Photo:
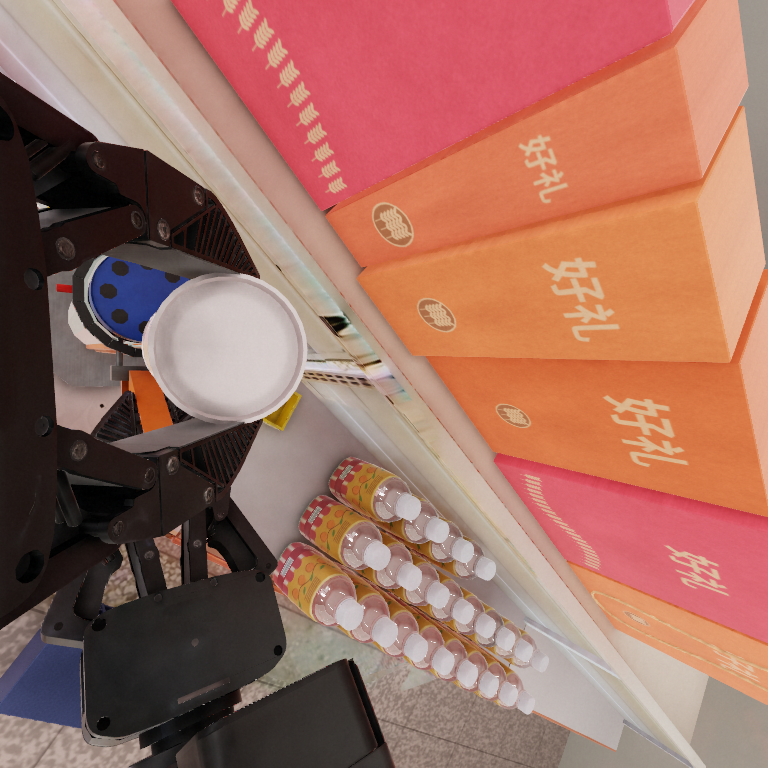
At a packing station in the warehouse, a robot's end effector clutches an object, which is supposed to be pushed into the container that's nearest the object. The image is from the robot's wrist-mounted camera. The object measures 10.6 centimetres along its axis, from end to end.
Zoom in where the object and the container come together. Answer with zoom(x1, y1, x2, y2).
zoom(0, 170, 370, 540)
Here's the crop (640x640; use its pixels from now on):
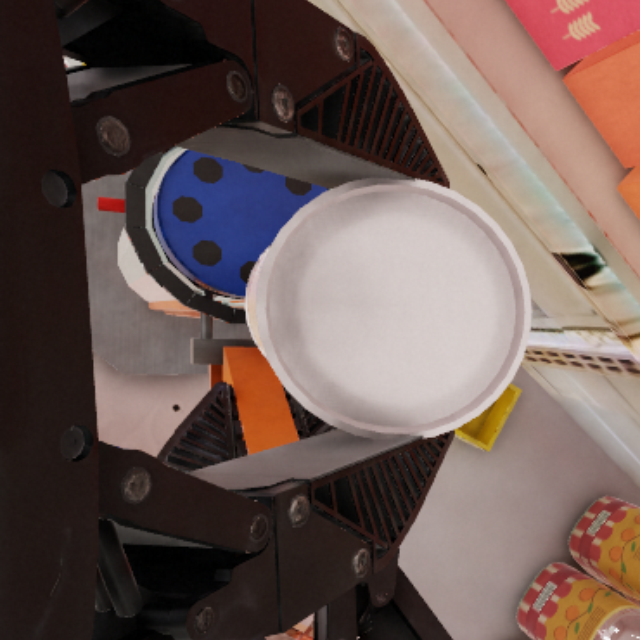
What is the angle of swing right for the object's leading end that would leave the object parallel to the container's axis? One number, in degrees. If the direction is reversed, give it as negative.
-7
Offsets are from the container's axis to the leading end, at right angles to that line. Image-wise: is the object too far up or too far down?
Too far down
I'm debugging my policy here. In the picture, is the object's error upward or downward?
Downward
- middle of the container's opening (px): (255, 219)
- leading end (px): (343, 307)
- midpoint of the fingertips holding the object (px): (413, 310)
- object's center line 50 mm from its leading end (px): (366, 308)
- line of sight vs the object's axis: 7°
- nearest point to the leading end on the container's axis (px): (271, 210)
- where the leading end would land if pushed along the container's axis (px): (322, 307)
